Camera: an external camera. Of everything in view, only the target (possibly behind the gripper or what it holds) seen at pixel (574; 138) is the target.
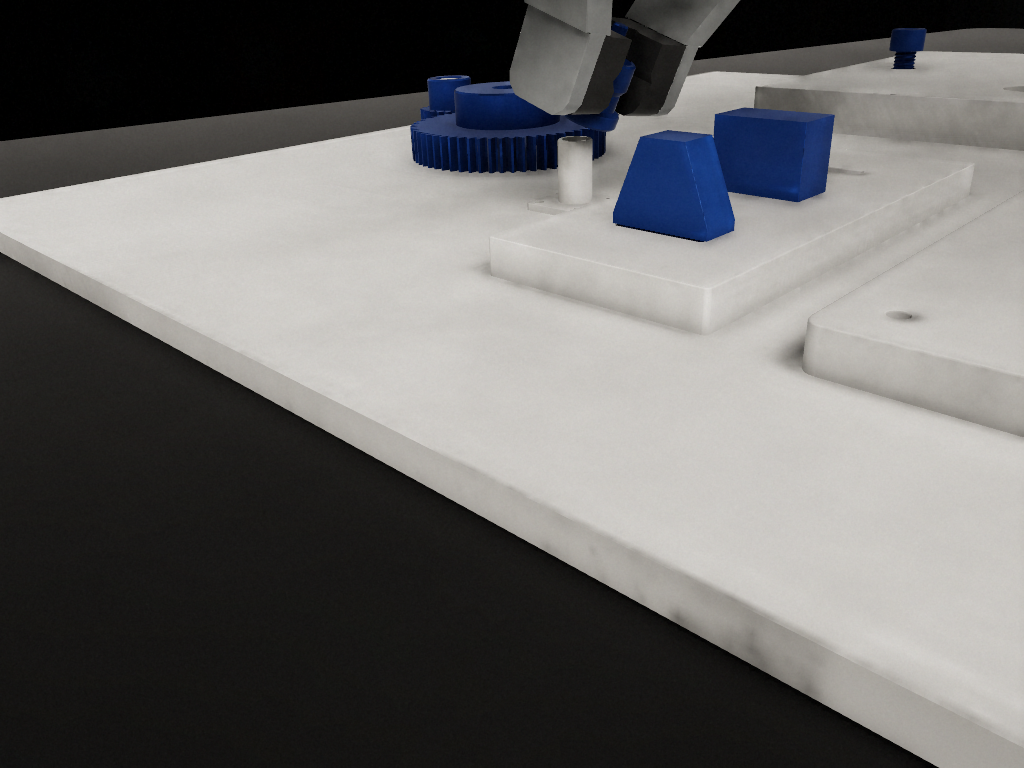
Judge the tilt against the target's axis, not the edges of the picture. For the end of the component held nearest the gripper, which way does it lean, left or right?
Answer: right
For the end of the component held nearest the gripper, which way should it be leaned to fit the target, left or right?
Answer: left
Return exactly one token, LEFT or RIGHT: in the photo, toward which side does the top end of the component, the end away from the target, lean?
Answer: RIGHT
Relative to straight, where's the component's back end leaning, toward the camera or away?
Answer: It's leaning toward the camera.
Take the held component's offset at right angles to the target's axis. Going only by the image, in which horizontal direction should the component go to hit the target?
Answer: Leftward
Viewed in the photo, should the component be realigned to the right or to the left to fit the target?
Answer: Left
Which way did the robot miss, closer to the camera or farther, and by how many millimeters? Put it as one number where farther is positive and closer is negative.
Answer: -4.4 mm
